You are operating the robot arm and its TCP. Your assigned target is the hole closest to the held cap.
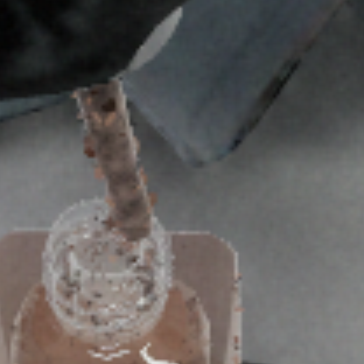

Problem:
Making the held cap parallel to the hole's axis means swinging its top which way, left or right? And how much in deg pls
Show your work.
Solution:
Lower end at (132, 229)
10 mm back along its center line: (112, 154)
If it were straight, that would be at (133, 153)
The difference has a component of 21.6 px left
At about 12.55 px/mm, that's 21.6 / 12.55 = 1.7 mm
Its top leans asin(1.7 / 10) = 10° that way, so its lower end points right
Final answer: right, 10 degrees

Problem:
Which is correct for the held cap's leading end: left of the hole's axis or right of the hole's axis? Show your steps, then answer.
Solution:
Lower end at (132, 229), hole at (106, 242)
Gap along the axis ≈ 2.8 mm
Pushed straight in, it lands at (132, 248)
Its miss has a component of 26.1 px right
Scale that way ≈ 11.2 px/mm
Offset = 26.1 / 11.2 = 2.3 mm
Final answer: right

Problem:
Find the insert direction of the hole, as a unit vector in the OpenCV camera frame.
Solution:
[0.00, 0.45, 0.89]

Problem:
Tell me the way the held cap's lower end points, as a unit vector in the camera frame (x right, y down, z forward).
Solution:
[0.17, 0.45, 0.88]

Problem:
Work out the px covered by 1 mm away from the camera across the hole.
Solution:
9.2
